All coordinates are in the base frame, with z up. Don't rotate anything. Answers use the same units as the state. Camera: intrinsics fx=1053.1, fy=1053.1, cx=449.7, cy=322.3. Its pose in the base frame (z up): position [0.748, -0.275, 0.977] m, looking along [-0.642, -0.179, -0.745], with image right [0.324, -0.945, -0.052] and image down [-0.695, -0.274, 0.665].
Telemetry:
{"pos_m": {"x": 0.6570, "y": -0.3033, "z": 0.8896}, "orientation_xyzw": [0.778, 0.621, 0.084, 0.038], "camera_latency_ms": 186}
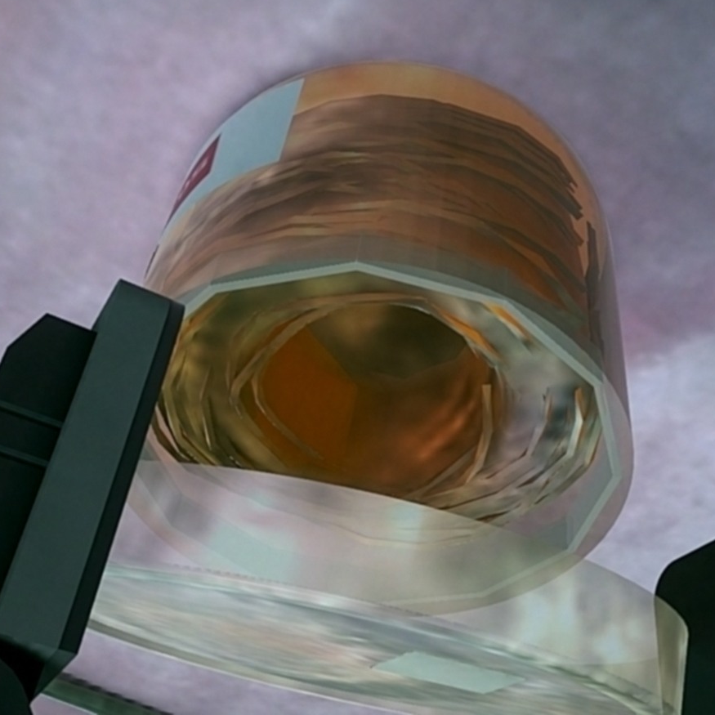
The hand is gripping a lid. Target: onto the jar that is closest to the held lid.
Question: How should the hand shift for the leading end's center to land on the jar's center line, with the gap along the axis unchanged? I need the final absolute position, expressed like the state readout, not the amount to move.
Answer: {"x": 0.6495, "y": -0.3041, "z": 0.8896}

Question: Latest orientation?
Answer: [0.778, 0.621, 0.084, 0.038]
